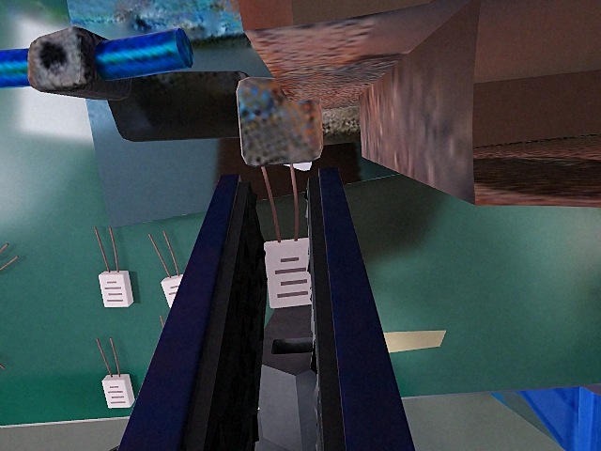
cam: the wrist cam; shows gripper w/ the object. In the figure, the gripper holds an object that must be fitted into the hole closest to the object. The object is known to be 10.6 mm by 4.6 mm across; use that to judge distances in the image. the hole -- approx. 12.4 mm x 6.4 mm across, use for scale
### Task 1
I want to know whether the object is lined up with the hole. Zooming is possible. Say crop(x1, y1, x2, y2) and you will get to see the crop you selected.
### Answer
crop(210, 130, 470, 390)
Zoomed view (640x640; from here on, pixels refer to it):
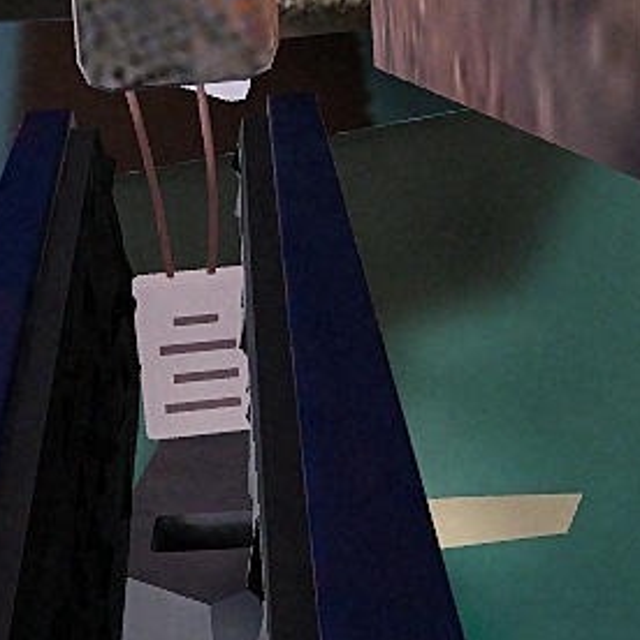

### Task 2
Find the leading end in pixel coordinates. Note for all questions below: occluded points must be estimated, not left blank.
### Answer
[203, 425]

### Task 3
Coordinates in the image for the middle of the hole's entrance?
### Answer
[214, 530]

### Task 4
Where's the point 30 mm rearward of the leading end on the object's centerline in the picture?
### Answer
[176, 102]

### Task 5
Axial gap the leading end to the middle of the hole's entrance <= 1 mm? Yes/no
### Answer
No

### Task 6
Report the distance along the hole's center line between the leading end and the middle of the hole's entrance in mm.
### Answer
12.5 mm

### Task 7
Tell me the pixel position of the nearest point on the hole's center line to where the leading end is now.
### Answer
[203, 415]

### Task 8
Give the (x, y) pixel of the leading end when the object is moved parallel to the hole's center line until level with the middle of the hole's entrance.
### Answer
[214, 542]

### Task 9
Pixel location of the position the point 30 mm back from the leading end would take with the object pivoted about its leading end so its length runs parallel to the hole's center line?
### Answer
[173, 102]

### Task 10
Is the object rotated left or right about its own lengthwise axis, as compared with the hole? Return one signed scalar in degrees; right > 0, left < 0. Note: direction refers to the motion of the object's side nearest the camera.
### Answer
7

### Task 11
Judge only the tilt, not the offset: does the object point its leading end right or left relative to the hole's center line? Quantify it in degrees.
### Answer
0°

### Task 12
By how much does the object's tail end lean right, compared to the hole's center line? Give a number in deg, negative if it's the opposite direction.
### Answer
0

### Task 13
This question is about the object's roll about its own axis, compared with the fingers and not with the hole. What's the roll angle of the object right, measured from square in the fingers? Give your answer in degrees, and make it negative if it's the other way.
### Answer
7

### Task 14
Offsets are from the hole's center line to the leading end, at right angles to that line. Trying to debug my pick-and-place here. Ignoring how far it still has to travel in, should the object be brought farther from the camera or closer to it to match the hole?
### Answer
Farther

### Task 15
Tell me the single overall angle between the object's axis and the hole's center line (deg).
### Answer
0°

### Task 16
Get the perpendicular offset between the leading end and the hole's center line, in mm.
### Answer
2.1 mm
